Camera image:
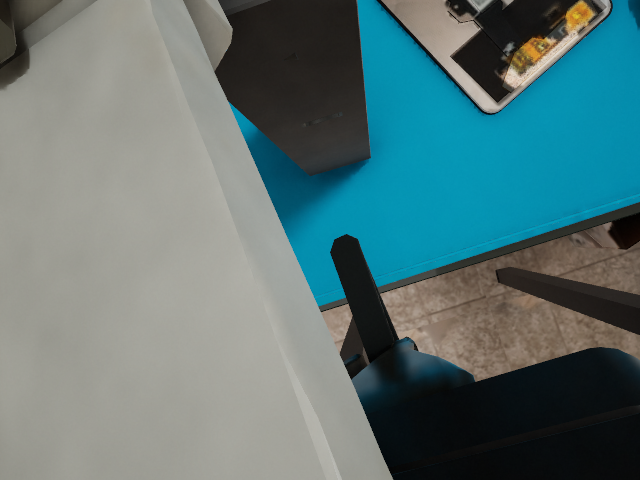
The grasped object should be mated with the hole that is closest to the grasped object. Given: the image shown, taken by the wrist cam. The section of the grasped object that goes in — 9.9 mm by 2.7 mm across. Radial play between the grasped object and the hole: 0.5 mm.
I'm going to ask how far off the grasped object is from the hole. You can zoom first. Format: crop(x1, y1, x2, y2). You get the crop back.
crop(170, 50, 480, 360)
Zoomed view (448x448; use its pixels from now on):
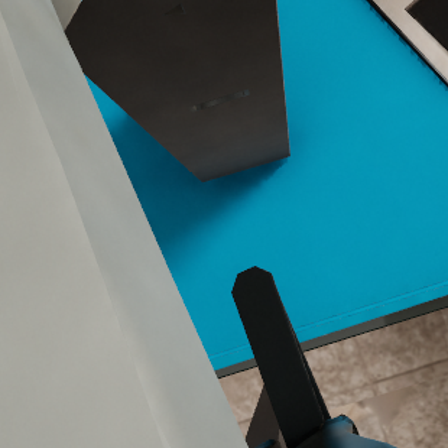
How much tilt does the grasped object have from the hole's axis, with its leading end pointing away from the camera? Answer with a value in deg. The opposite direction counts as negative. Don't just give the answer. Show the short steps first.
If it were straight, the grasped object would be seen about 88° from end-on
It's seen about 82° from end-on
Its back end leans 88 - 82 = 6° towards the camera, so its leading end points away from the camera
=> 6
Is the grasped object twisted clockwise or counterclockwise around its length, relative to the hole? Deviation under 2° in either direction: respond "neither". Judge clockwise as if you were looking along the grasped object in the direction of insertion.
counterclockwise
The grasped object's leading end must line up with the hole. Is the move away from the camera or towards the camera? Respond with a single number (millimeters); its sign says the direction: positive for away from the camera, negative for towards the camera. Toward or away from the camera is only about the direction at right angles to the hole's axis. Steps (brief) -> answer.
Leading end at (247, 268), hole at (218, 101)
Gap along the axis ≈ 34.6 mm
Pushed straight in, it lands at (203, 105)
Its miss has a component of 0.2 px away from the camera
Scale that way ≈ 1.44 px/mm
Offset = 0.2 / 1.44 = 0.1 mm
=> -0.1
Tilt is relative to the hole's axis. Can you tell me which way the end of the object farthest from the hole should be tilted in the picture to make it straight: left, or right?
Left
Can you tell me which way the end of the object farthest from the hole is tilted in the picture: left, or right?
Right
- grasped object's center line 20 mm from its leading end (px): (283, 361)
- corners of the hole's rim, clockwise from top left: (192, 106), (243, 90), (245, 95), (195, 111)
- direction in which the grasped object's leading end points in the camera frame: [-0.35, -0.93, 0.15]
